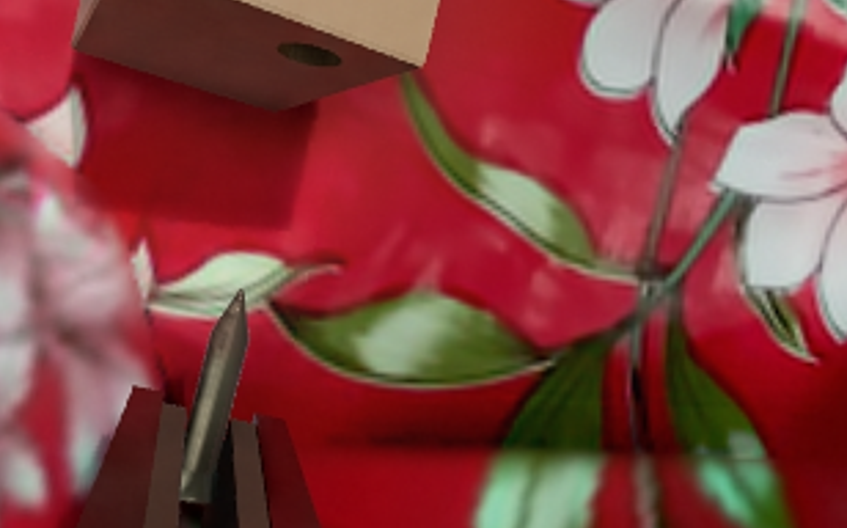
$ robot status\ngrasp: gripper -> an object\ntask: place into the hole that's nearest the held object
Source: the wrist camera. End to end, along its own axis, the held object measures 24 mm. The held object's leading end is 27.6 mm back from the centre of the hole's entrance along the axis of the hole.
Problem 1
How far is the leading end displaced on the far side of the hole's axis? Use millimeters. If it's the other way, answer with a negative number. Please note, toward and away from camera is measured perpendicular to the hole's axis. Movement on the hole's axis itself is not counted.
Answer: 0.4
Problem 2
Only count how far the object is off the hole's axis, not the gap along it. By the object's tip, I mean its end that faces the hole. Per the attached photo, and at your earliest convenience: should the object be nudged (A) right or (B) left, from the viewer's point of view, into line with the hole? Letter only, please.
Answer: A
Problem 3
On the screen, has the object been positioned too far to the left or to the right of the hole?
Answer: It has been positioned too far to the left.
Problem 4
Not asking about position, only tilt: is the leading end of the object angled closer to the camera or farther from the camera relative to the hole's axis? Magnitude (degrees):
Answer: 0.9 degrees closer
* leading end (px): (241, 289)
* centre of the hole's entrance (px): (309, 55)
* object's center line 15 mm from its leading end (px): (210, 414)
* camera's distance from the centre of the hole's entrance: 8.5 cm
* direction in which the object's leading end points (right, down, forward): [0.25, -0.97, -0.05]
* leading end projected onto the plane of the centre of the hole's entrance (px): (294, 53)
